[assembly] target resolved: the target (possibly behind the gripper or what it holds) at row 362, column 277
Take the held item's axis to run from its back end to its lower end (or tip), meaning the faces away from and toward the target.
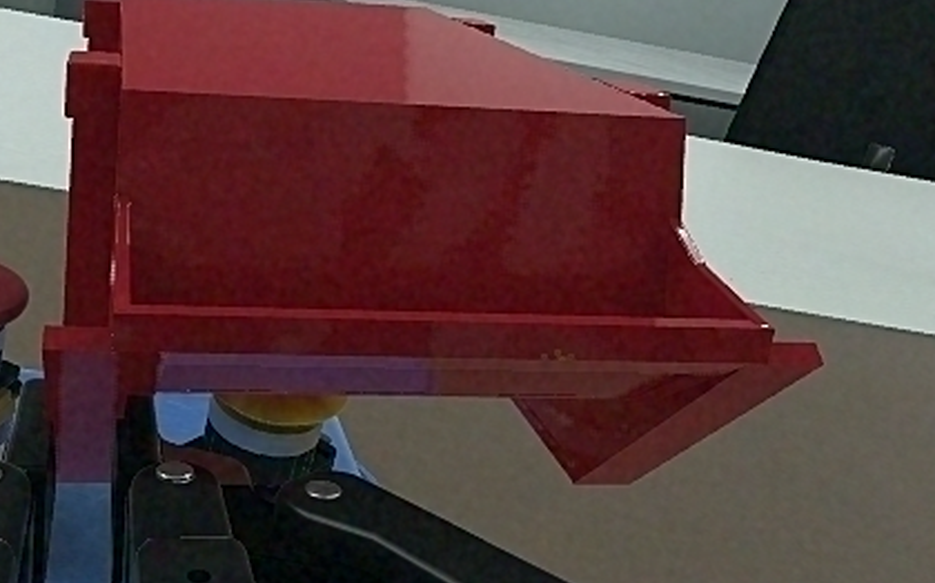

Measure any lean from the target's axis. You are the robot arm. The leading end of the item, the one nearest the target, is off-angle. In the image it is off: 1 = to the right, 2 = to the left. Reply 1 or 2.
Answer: 1

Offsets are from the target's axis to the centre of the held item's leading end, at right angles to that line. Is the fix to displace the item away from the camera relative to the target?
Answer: Yes
